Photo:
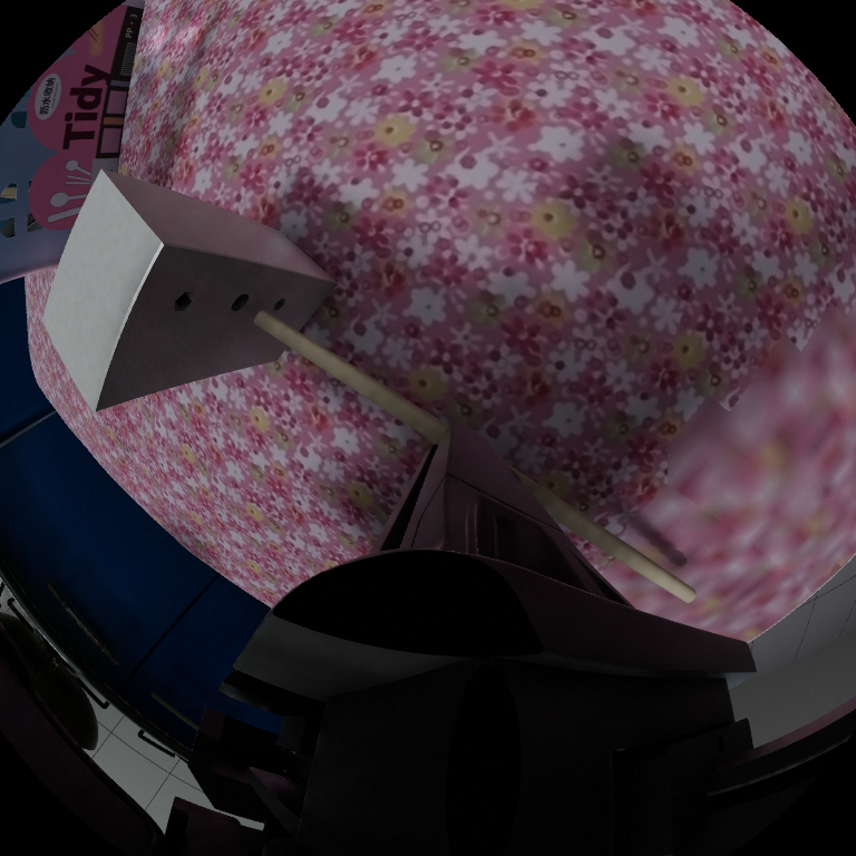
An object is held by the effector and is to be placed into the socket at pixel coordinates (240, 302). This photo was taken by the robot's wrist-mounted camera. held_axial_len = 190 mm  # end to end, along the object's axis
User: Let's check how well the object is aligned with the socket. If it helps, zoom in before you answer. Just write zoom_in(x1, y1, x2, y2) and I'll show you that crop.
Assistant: zoom_in(200, 260, 350, 410)
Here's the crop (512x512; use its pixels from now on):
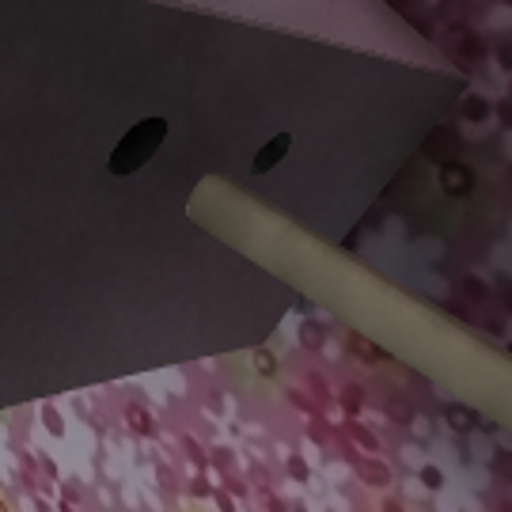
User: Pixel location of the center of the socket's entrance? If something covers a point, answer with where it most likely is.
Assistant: (137, 146)
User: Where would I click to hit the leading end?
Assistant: (202, 192)
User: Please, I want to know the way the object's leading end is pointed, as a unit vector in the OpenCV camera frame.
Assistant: [-0.83, -0.54, -0.16]
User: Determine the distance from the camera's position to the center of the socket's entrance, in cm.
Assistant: 9.5 cm
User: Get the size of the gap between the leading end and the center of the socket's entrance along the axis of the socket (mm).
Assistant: 3 mm
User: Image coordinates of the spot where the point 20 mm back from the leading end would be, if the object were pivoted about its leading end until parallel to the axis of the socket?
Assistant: (370, 362)
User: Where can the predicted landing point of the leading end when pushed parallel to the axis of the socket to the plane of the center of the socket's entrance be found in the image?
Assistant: (177, 167)
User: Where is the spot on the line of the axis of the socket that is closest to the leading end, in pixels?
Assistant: (163, 173)
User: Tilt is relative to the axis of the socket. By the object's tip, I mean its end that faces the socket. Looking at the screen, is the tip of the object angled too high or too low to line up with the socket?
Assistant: Too low
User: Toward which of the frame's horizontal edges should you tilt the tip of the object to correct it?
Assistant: Toward the top edge
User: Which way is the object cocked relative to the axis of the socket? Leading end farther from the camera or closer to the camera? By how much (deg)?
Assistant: Closer, 1°
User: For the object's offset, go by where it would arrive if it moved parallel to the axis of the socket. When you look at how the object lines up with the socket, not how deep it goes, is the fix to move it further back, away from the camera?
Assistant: No
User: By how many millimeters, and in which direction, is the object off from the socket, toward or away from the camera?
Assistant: 7 mm away from the camera
